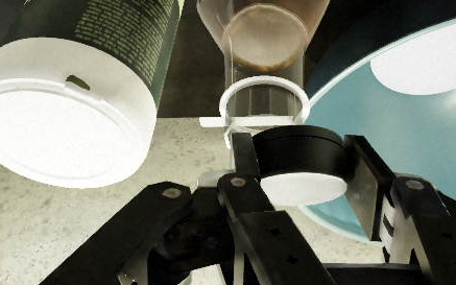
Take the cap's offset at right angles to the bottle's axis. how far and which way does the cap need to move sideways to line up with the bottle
11.6 mm left

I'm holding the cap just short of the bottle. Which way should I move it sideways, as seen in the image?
Left.

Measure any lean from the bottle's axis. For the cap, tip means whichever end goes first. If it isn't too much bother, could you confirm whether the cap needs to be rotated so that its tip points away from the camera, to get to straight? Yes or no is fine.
Yes

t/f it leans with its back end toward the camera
false

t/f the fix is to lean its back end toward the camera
true

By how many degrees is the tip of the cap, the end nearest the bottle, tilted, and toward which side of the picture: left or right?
3° to the left

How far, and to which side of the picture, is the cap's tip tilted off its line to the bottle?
3° to the left

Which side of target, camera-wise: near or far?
Near.

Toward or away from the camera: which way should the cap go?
Away from the camera
